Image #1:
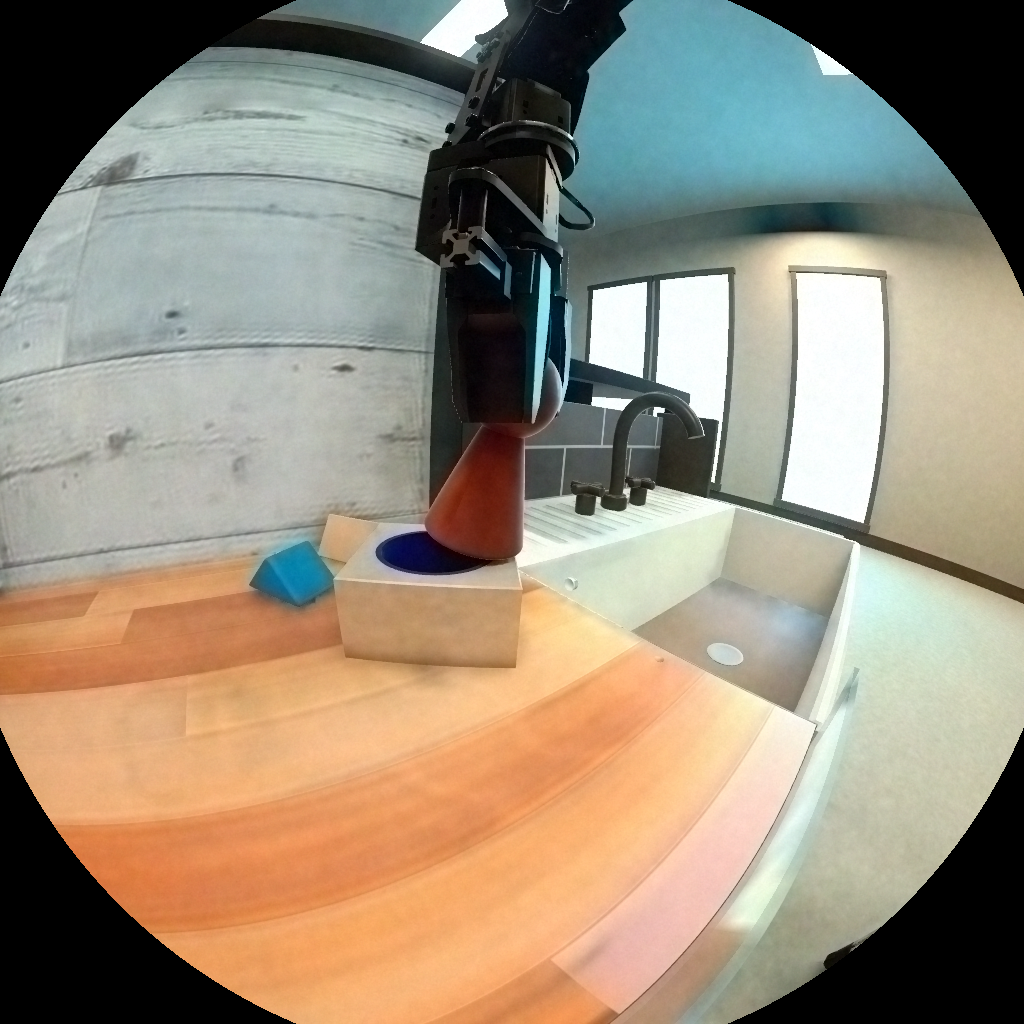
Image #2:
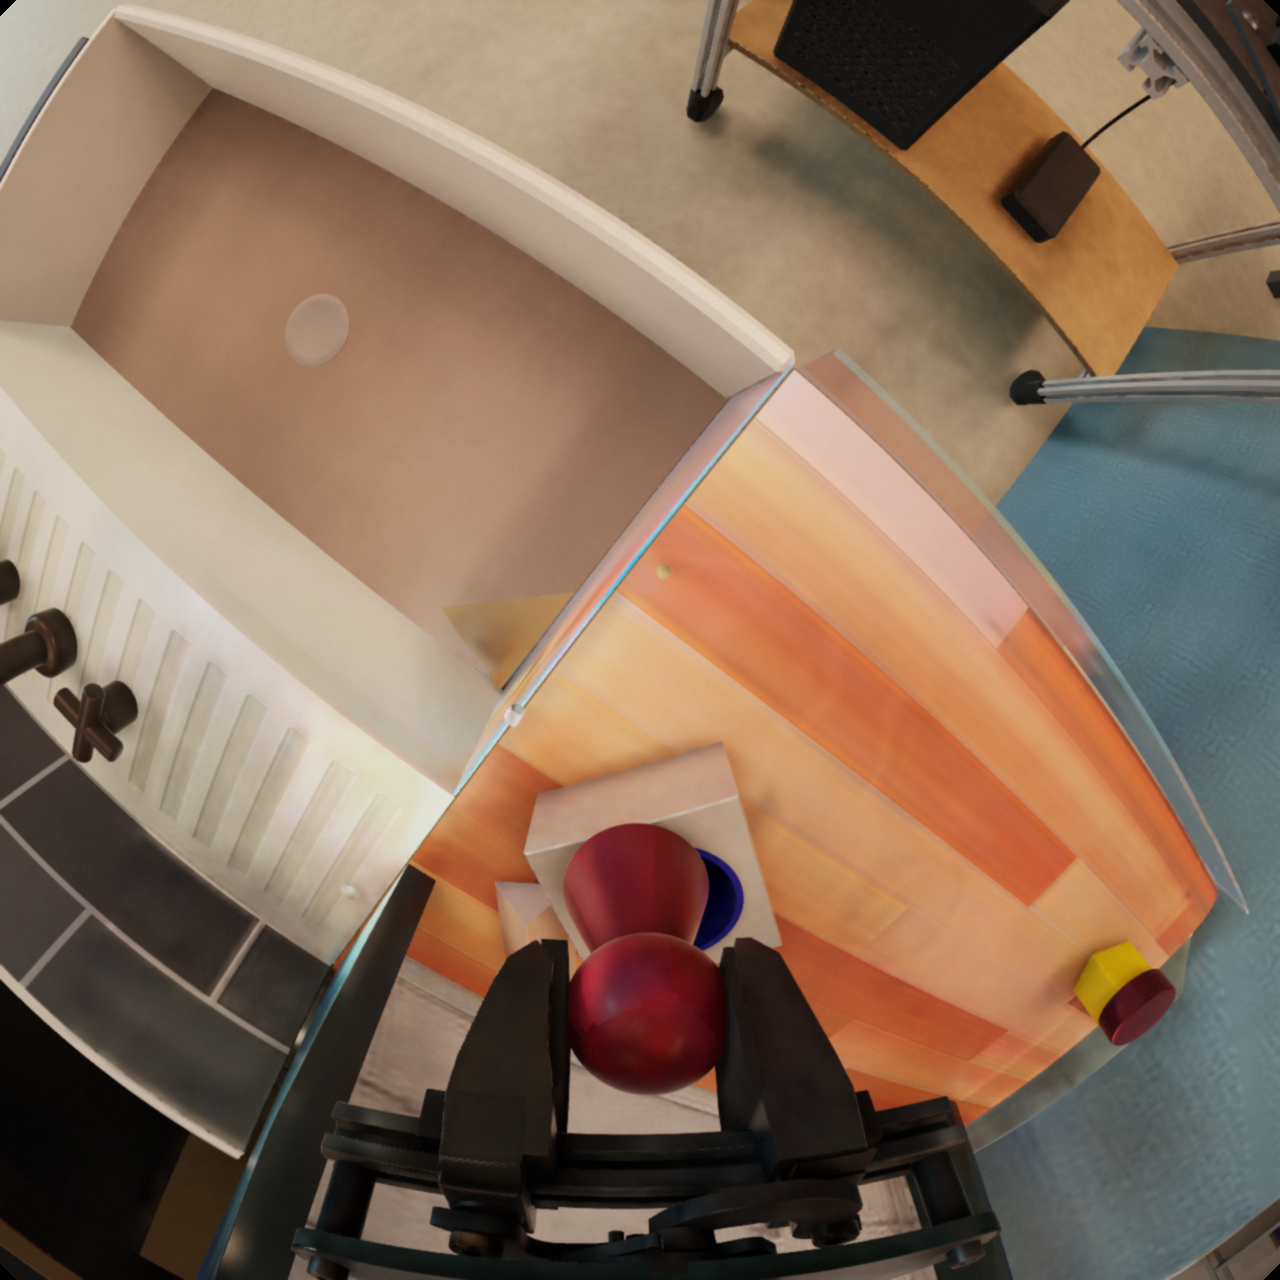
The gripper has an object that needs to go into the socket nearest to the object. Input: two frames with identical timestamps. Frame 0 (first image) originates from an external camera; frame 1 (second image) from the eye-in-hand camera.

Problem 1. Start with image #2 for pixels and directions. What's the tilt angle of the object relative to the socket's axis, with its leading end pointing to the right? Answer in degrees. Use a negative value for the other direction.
-2
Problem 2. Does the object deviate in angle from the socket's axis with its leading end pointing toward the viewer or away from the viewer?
away
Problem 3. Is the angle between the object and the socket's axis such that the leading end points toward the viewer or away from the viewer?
away
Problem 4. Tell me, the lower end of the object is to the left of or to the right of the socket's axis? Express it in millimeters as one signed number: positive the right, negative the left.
-7.6
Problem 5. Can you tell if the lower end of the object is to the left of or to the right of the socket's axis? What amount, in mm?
left, 7.6 mm
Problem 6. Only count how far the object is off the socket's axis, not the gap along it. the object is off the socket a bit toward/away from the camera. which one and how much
toward, 12.4 mm
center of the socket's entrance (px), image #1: [435, 549]
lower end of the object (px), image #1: [473, 534]
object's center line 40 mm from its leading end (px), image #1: [503, 434]
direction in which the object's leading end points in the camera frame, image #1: [-0.29, 0.90, 0.33]
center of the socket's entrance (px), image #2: [664, 906]
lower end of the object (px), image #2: [635, 888]
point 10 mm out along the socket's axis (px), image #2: [666, 930]
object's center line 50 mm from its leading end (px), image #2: [644, 996]
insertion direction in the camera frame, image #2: [-0.02, -0.30, 0.95]
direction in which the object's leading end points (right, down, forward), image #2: [-0.04, -0.05, 1.00]
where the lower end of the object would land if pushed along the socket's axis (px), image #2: [635, 875]
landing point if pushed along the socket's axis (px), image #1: [472, 547]
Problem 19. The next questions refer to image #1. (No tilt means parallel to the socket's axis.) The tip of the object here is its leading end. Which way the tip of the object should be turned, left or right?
It should be turned to the right.
